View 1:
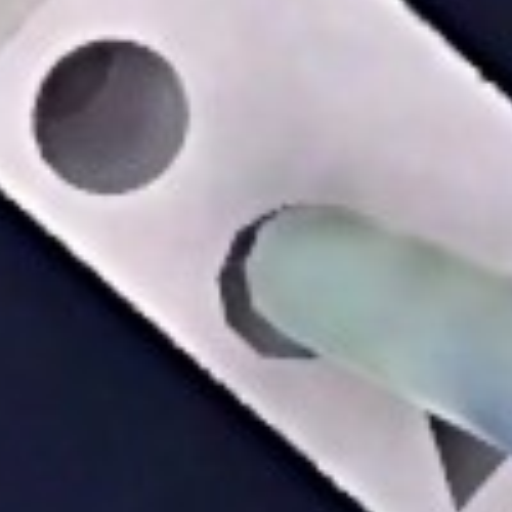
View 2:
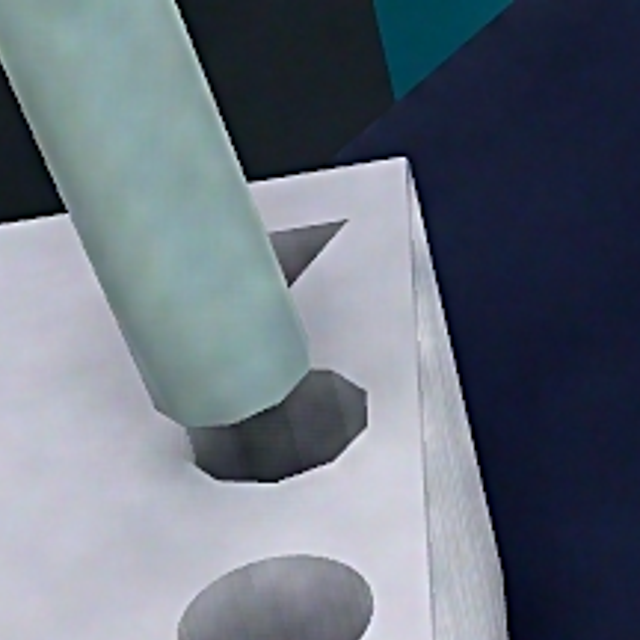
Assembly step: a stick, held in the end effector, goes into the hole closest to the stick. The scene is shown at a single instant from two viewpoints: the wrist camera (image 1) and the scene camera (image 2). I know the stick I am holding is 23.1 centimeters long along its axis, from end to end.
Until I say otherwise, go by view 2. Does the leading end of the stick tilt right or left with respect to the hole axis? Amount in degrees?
Right, 6°
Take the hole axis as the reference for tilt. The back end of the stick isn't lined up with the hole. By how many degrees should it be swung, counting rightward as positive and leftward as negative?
+6°
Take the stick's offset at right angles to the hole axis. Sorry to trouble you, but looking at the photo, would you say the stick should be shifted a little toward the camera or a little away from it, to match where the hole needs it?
away
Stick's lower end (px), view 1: (311, 270)
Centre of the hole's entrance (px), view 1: (296, 282)
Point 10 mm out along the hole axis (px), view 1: (321, 306)
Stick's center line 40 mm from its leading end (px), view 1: (465, 339)
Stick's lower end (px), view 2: (232, 374)
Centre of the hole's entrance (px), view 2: (275, 424)
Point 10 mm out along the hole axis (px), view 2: (247, 321)
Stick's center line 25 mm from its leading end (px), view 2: (118, 103)
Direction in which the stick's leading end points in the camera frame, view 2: [0.23, 0.73, 0.64]
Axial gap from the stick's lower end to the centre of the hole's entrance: 6.7 mm
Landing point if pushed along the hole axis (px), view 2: (252, 443)
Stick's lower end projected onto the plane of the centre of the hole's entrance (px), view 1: (294, 254)
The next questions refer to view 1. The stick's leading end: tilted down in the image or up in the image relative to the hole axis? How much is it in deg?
Down, 4°
